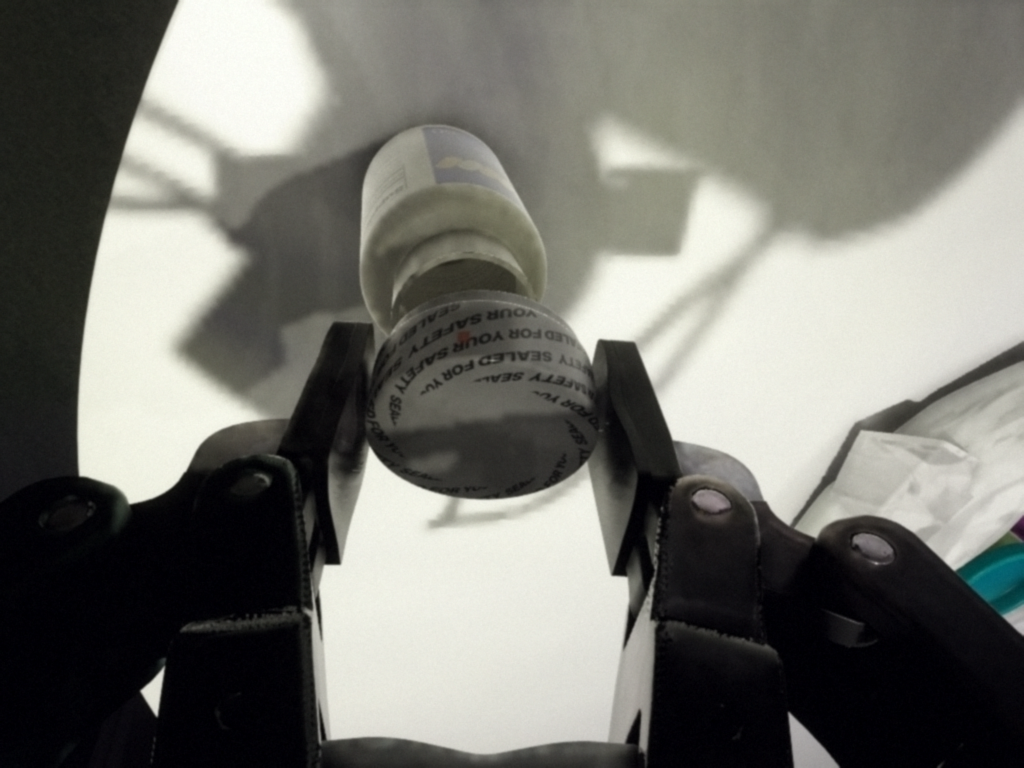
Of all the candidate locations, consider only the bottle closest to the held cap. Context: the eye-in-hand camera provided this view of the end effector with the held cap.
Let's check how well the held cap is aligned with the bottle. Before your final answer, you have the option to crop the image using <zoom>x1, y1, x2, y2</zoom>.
<zoom>270, 90, 700, 520</zoom>
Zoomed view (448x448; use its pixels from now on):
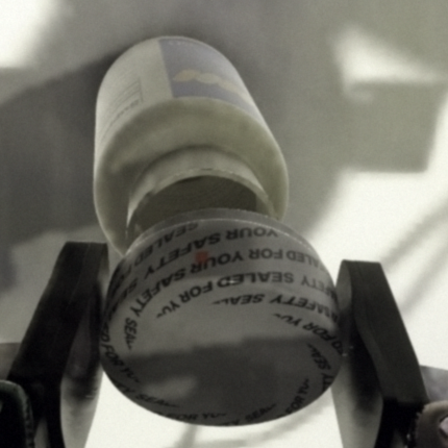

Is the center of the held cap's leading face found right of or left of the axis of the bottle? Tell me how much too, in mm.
1.4 mm right

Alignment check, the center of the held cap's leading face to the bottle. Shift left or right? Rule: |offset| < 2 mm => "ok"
ok

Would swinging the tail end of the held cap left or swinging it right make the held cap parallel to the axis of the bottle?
Right

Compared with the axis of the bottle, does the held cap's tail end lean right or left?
Left

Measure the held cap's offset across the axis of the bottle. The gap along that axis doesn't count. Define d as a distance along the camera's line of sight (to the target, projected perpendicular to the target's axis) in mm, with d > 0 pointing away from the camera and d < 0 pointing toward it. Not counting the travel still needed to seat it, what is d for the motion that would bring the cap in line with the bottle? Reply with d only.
3.9

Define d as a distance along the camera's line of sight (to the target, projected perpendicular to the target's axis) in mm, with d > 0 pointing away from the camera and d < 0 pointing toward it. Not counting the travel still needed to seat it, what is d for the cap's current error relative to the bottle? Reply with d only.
-3.9

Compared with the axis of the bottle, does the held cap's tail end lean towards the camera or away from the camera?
Away

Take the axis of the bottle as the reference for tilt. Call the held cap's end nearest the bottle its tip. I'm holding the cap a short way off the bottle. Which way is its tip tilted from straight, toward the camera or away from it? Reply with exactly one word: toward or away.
toward

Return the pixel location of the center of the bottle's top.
(204, 242)

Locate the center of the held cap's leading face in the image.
(223, 286)

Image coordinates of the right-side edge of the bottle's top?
(280, 223)

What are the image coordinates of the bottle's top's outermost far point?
(220, 303)

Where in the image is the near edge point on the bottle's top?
(186, 171)

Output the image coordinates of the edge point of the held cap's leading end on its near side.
(198, 208)

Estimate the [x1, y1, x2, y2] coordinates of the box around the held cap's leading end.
[119, 207, 326, 350]

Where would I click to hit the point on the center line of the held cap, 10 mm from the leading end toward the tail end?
(222, 329)

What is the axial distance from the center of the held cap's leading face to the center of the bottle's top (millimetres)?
23.7

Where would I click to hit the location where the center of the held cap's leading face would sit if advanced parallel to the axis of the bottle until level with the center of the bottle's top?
(207, 224)

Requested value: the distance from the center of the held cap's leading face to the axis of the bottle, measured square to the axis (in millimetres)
4.2
